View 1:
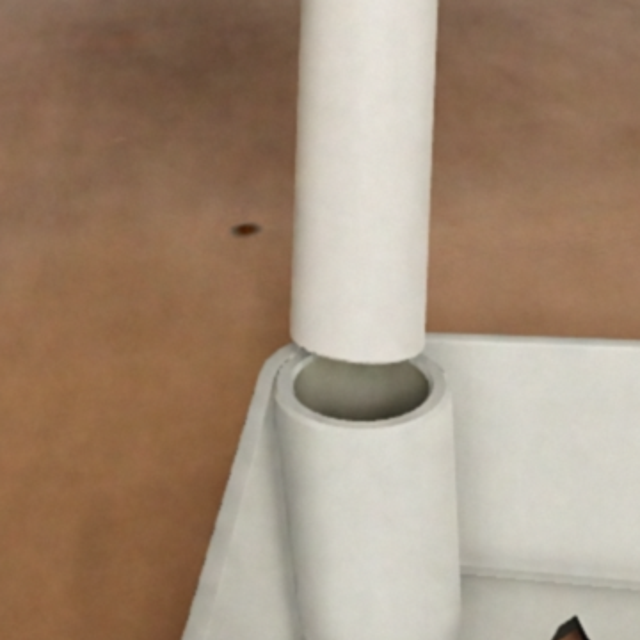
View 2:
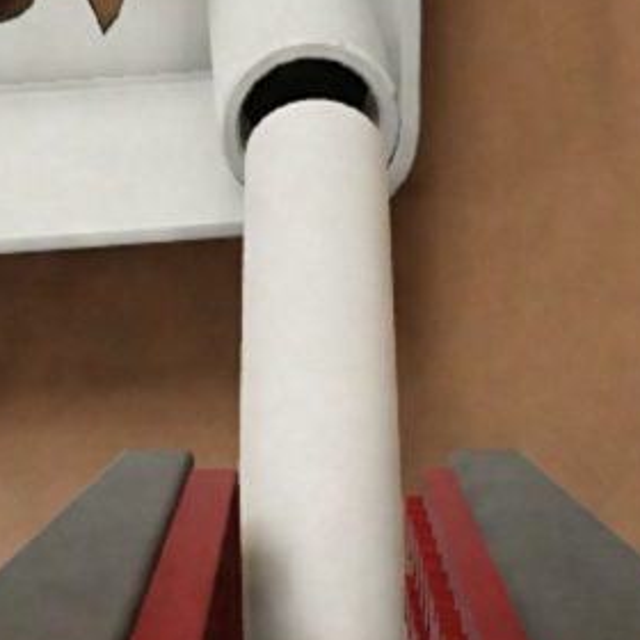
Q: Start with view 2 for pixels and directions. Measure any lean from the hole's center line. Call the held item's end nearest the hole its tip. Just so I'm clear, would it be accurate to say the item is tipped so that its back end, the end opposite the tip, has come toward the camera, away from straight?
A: No
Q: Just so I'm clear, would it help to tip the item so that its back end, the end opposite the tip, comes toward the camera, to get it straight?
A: Yes
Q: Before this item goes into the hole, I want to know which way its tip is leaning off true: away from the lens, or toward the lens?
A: Toward the lens
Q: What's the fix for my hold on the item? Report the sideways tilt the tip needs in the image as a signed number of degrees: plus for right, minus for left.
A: -6°
